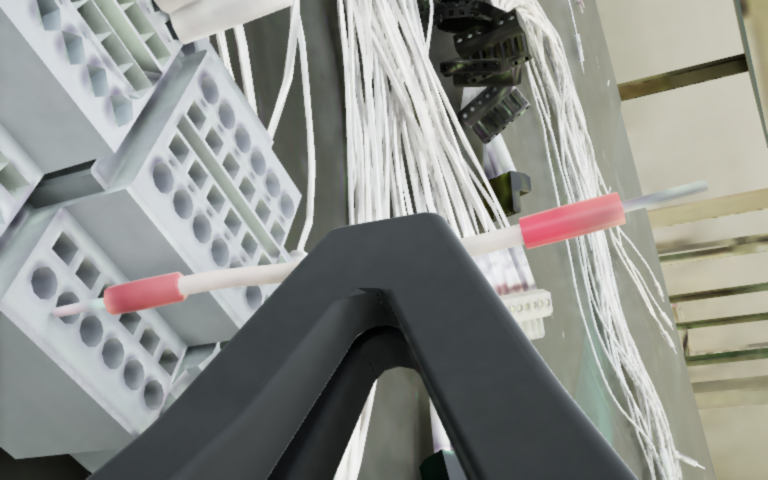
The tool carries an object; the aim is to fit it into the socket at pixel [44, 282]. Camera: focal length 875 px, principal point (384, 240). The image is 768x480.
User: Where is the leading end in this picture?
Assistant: (55, 312)
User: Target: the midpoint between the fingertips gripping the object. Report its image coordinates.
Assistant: (391, 238)
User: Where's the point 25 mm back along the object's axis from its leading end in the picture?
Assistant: (230, 277)
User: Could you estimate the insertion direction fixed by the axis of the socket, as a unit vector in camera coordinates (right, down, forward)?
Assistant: [-0.90, 0.18, 0.40]
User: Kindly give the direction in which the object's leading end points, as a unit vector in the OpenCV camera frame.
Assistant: [-0.96, 0.19, 0.21]
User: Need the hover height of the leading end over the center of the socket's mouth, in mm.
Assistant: 1.0
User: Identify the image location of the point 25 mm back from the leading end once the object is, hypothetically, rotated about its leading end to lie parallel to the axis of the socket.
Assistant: (211, 281)
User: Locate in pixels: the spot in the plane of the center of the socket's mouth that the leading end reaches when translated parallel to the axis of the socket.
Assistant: (49, 313)
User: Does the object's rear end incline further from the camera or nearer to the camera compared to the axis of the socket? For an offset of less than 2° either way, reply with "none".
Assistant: further
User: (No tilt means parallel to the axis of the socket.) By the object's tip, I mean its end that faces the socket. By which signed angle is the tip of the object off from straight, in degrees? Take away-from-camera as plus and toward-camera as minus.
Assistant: -11.4°
